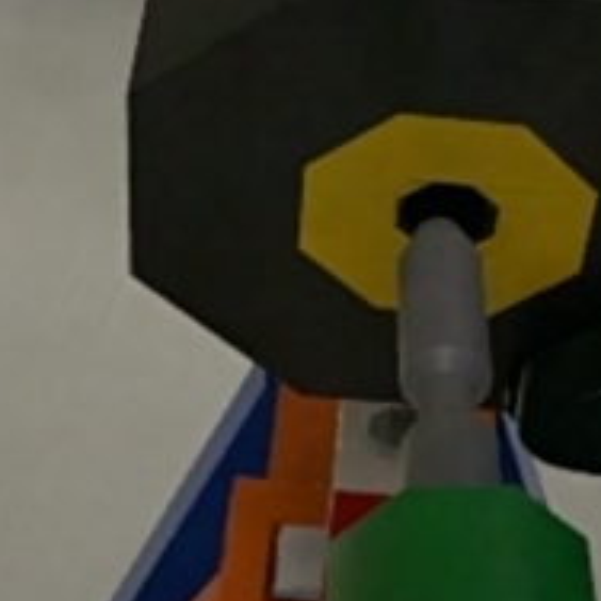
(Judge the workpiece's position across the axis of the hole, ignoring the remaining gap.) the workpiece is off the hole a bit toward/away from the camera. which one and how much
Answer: toward, 6.6 mm
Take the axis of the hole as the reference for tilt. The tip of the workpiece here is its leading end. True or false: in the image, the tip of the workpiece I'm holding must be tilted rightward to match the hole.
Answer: True
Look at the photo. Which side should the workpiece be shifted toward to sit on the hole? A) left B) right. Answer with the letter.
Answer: B
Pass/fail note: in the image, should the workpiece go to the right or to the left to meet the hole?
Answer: To the right
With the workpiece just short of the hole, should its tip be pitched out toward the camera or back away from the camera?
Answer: Out toward the camera
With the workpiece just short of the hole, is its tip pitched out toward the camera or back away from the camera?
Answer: Back away from the camera
